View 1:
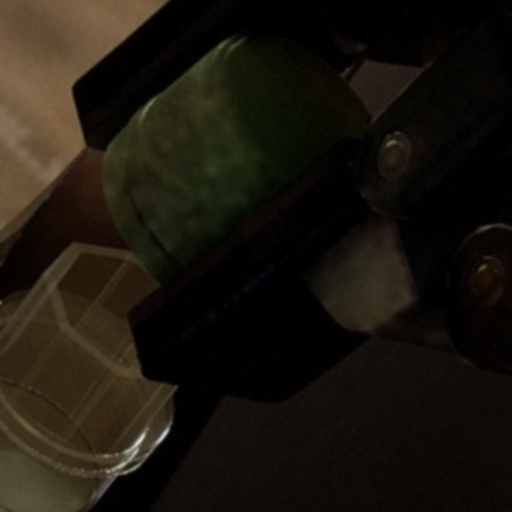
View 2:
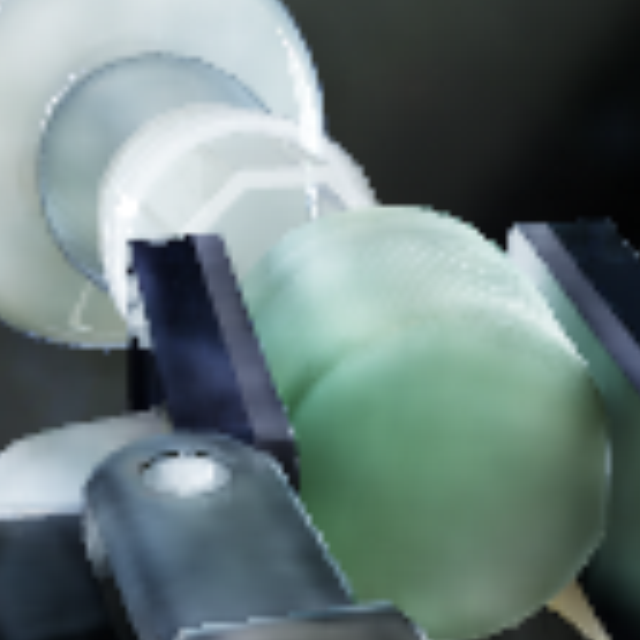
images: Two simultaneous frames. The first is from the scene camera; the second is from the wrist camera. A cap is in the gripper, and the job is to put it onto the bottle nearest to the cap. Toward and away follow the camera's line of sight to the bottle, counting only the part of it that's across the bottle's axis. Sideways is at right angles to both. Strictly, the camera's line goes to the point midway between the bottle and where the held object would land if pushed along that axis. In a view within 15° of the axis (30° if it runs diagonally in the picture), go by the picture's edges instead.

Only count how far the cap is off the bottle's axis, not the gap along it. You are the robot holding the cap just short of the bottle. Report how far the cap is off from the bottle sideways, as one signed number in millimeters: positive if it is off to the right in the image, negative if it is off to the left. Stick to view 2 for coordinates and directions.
+3.5 mm
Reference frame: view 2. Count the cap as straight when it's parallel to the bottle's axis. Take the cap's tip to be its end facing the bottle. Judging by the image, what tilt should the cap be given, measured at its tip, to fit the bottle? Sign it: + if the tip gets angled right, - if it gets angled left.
-7°
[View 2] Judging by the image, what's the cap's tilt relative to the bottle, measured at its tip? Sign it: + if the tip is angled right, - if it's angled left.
7°
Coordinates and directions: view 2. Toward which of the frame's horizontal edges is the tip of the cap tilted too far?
Toward the top edge
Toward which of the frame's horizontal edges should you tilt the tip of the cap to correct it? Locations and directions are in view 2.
Toward the bottom edge
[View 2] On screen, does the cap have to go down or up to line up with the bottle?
Up
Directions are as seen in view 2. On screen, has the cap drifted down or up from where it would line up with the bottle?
Down
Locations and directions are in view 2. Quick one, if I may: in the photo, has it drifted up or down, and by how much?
Down, 2.6 mm
